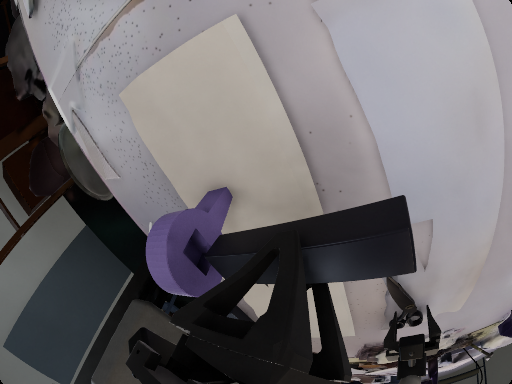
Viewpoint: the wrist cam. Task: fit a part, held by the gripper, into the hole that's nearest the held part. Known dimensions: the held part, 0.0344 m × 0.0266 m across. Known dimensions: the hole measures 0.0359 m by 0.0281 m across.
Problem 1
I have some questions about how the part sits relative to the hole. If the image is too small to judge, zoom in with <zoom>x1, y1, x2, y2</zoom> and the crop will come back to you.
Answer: <zoom>90, 94, 380, 384</zoom>
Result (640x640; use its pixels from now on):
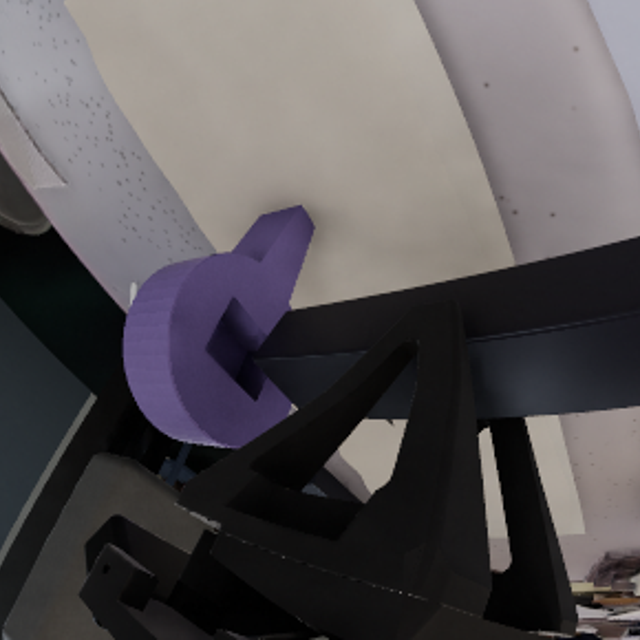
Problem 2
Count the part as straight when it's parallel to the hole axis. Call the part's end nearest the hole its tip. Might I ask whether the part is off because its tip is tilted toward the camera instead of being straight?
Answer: No
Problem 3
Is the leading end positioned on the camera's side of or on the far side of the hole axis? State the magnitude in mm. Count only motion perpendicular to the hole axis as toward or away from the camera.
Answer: 5 mm to the far side
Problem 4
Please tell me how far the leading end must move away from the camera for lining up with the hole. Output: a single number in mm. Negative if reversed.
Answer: -5
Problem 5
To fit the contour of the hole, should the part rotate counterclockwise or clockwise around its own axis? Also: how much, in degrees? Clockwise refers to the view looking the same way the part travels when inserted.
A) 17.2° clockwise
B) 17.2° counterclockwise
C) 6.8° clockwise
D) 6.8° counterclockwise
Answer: D
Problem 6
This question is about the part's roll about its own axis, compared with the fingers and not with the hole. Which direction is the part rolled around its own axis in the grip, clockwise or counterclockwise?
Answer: clockwise
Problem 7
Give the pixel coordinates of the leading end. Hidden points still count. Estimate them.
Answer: (294, 363)
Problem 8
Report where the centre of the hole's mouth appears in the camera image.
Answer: (244, 349)
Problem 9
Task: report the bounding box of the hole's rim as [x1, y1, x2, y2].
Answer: [204, 295, 278, 402]
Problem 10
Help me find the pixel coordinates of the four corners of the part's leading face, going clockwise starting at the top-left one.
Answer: (285, 309), (334, 367), (303, 417), (248, 358)
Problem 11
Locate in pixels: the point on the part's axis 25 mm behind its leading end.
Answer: (340, 361)
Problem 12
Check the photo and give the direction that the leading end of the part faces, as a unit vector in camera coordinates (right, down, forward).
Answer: [-0.75, 0.25, 0.61]
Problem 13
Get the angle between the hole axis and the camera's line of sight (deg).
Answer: 48.7
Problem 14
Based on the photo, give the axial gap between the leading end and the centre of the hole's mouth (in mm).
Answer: 21
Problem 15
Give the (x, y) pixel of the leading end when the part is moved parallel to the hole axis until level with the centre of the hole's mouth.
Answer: (253, 365)
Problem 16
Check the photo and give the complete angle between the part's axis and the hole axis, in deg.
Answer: 14.0
